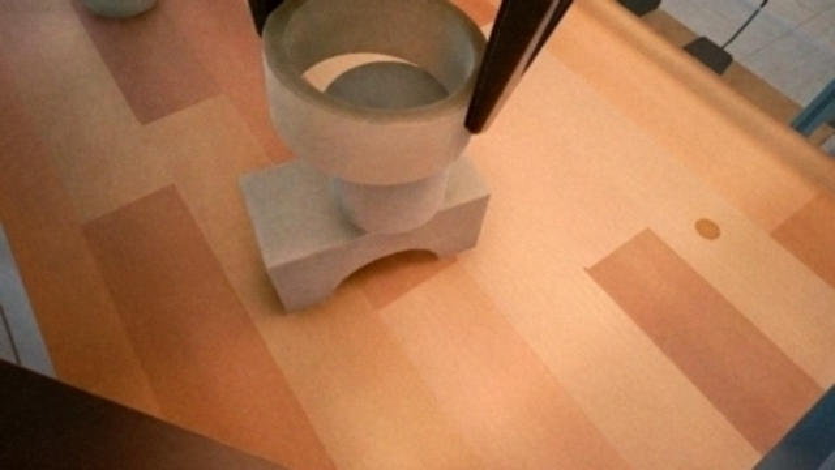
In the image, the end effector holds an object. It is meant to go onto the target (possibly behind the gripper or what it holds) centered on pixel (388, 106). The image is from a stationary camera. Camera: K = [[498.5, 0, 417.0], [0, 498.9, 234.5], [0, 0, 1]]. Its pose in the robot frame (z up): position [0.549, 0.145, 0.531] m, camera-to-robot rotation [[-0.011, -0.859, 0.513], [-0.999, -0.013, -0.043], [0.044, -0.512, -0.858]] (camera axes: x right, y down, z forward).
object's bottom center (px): (374, 107)
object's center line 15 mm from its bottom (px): (381, 42)
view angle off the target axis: 45 degrees
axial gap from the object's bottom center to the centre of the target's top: 3.4 mm
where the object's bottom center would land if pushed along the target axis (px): (375, 119)
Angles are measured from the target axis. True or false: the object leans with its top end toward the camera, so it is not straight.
False
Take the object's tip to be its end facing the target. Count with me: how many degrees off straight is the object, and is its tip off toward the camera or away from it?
2 degrees, toward the camera.
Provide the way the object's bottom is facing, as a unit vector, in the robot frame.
[-0.04, 0.10, -0.99]
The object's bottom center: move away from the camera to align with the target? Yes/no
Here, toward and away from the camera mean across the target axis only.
yes
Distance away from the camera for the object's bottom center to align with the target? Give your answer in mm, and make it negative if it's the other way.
+3.6
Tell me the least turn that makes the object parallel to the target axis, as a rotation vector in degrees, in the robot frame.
[-6, -2, 0]
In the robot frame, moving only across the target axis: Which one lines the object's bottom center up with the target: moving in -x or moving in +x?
+x
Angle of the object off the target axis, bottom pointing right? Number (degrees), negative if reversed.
-6
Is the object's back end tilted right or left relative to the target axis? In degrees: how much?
right, 6 degrees
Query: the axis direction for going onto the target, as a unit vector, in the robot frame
[0.00, 0.00, -1.00]
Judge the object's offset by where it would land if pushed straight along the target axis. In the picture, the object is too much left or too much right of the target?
Too much left
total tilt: 6 degrees
